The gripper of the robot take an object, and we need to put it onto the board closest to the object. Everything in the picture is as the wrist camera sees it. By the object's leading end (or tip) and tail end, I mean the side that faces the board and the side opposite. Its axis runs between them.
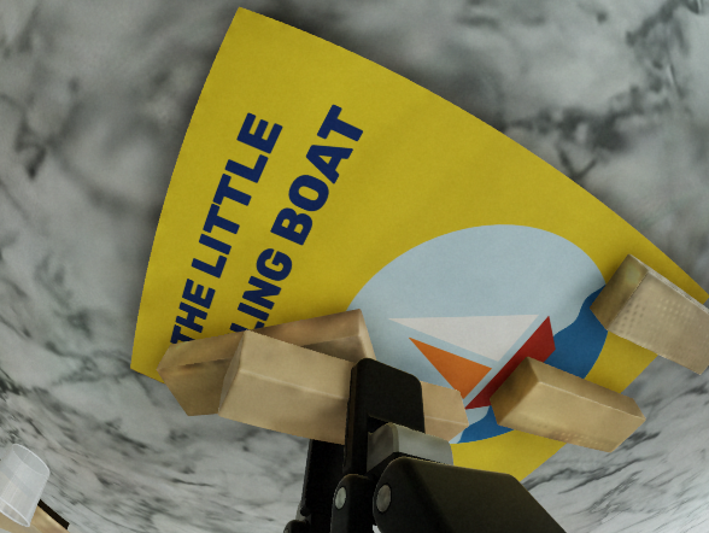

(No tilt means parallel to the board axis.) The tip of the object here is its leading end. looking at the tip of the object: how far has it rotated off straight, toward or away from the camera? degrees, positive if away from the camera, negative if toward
-10°
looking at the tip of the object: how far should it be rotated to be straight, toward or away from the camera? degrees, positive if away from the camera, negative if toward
+10°
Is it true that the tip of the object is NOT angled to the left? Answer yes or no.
no
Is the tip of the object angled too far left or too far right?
Too far left
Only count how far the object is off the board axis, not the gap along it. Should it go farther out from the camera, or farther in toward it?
Farther out from the camera, 1 mm.
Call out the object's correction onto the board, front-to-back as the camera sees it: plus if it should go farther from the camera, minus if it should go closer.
+1 mm
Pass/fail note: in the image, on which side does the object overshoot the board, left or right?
Left
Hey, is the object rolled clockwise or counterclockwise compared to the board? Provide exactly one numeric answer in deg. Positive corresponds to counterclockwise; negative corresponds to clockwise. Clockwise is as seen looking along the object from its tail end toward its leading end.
-3
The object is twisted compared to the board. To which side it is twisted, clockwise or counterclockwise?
Clockwise
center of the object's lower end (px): (346, 387)
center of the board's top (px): (420, 355)
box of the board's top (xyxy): [132, 77, 663, 483]
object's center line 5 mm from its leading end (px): (347, 399)
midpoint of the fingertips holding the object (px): (362, 396)
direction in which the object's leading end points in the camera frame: [-0.11, -0.63, 0.77]
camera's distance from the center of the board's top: 14.2 cm
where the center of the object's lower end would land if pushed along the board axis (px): (348, 356)
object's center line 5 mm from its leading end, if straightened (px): (346, 398)
